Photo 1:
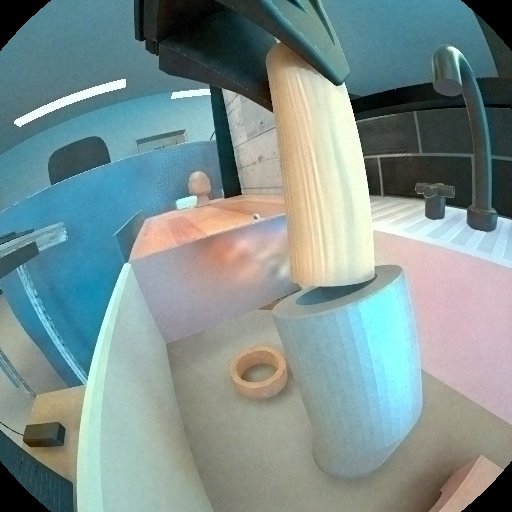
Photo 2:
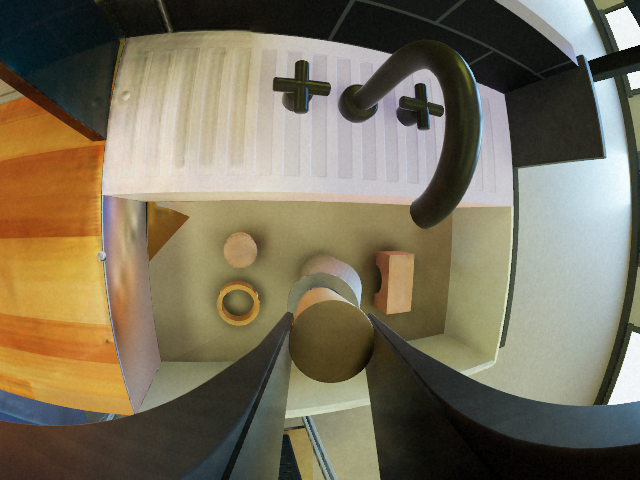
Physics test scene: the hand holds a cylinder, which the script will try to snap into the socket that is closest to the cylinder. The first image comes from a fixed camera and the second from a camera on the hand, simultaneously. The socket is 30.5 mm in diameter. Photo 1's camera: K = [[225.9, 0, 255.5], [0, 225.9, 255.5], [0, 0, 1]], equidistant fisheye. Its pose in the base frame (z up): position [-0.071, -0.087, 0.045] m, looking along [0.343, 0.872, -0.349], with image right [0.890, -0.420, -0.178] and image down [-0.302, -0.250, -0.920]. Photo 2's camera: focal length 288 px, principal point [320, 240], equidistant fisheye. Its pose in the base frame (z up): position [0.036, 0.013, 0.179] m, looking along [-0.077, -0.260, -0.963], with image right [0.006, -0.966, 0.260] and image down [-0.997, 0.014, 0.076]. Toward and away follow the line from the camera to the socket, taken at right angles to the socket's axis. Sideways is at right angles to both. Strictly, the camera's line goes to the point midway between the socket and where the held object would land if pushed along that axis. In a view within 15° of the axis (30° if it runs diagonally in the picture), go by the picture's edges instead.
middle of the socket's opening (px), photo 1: [336, 287]
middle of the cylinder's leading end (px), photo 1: [332, 276]
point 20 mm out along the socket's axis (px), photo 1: [317, 233]
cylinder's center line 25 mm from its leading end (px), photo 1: [327, 204]
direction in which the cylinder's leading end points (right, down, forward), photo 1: [0.09, 0.99, 0.08]
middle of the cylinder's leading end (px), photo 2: [320, 310]
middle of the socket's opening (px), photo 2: [322, 308]
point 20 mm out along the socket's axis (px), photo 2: [317, 318]
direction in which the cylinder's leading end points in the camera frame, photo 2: [-0.04, 0.12, 0.99]
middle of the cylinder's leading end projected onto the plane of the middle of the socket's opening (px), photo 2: [321, 308]
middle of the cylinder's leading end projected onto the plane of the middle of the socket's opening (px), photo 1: [336, 287]
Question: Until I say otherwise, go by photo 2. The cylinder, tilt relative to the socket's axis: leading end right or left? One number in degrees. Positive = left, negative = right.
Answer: 6
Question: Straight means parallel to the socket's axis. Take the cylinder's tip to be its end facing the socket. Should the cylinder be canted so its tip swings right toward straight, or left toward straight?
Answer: Right
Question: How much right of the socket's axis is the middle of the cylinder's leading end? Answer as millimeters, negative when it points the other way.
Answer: 0
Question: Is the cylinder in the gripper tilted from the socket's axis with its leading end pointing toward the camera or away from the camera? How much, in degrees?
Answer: 15 deg away
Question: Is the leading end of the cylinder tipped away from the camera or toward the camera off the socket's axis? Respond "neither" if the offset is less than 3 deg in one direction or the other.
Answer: away
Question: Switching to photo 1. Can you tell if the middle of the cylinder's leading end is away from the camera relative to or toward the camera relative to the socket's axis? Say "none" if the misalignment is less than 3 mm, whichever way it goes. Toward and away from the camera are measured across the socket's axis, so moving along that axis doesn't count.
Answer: none
